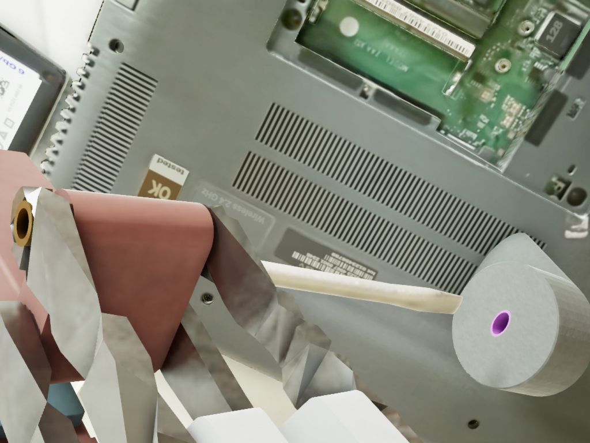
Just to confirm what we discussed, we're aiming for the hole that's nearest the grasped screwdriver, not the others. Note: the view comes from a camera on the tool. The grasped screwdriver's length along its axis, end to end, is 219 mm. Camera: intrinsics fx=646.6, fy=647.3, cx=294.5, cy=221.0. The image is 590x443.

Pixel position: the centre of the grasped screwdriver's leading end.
x=457, y=305
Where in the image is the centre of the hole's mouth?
x=500, y=323
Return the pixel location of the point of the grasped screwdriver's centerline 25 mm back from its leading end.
x=405, y=297
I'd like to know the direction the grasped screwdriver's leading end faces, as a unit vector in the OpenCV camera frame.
[0.82, 0.17, 0.54]
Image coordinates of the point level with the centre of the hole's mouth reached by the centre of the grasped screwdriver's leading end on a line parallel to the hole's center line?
x=507, y=319
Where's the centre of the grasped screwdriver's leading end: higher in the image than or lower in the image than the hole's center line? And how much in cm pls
0.2 cm higher
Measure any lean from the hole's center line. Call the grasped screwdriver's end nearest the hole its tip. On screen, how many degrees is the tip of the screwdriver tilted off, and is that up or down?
5°, up
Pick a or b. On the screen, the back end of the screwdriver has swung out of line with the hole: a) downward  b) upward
a
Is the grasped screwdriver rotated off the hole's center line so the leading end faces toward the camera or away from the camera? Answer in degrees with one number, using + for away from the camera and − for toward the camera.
+1
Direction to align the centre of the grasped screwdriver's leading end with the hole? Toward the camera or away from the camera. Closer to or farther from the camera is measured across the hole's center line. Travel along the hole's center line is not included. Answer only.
away
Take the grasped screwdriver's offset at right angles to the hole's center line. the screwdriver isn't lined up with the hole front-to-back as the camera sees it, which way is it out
forward, toward the camera
